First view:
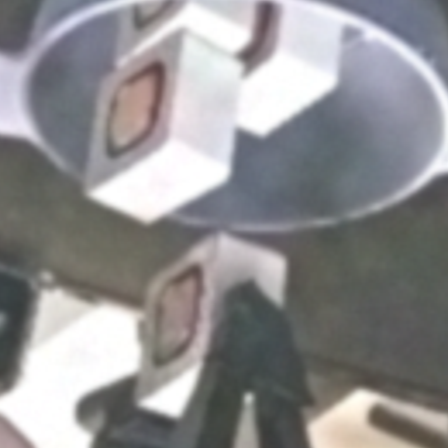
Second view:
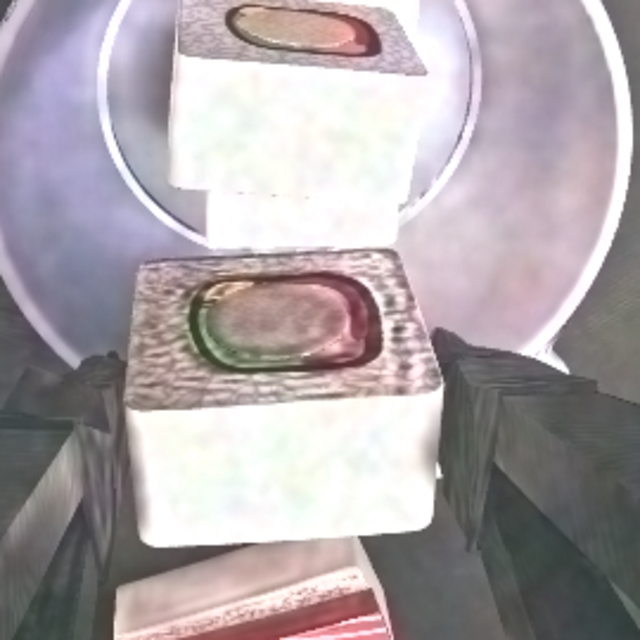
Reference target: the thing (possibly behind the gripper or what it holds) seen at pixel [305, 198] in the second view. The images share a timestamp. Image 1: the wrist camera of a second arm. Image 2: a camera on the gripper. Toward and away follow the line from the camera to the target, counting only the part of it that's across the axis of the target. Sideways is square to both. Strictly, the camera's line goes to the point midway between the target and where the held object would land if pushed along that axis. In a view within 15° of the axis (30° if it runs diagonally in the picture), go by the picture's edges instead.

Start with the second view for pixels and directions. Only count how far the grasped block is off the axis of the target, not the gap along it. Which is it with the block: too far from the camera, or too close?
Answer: Too close to the camera, 6 mm.
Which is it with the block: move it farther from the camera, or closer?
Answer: Move it farther from the camera, 6 mm.
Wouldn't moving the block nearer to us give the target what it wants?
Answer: No
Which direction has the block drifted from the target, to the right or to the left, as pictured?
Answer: It has drifted to the left.
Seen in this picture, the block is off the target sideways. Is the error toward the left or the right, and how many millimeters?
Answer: Toward the left, 9 mm
